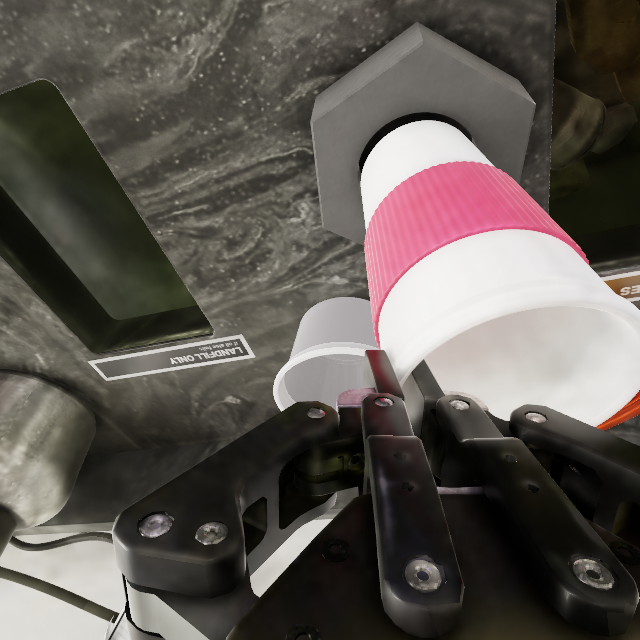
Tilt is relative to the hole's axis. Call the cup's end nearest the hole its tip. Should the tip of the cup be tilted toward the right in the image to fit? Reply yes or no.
yes
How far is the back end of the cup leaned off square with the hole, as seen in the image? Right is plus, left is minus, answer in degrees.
8°
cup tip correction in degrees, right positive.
8
